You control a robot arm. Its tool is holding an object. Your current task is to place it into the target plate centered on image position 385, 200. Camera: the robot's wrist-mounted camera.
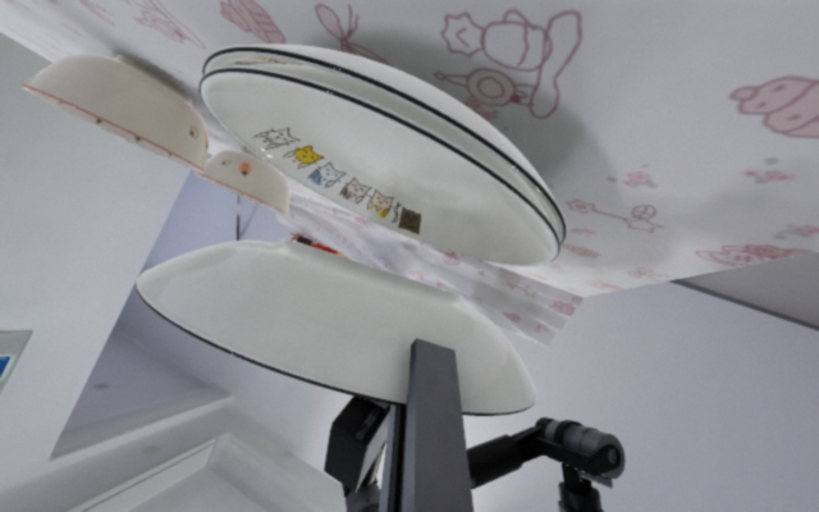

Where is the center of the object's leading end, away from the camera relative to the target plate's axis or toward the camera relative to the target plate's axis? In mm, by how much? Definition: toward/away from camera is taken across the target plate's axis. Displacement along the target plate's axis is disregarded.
Unclear from this view: somewhere between 5.0 mm toward and 10.0 mm away. I'd look again from closer, or from another side.
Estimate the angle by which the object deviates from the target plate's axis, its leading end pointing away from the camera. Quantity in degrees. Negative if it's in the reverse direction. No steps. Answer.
0
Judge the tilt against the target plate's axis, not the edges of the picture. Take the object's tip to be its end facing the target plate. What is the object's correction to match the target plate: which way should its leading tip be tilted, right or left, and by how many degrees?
Right, 5 degrees
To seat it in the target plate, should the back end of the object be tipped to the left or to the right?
left
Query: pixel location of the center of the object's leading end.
(375, 267)
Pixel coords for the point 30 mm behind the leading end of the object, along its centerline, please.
(359, 315)
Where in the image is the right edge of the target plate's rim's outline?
(522, 263)
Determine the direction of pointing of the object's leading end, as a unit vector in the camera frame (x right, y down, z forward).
[0.31, -0.95, 0.07]
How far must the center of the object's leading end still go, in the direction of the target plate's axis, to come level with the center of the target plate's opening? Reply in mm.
40.2 mm
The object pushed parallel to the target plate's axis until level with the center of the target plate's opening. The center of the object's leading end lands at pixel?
(401, 207)
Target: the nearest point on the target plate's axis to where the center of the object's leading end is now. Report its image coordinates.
(359, 260)
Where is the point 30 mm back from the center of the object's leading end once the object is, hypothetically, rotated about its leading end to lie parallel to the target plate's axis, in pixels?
(355, 313)
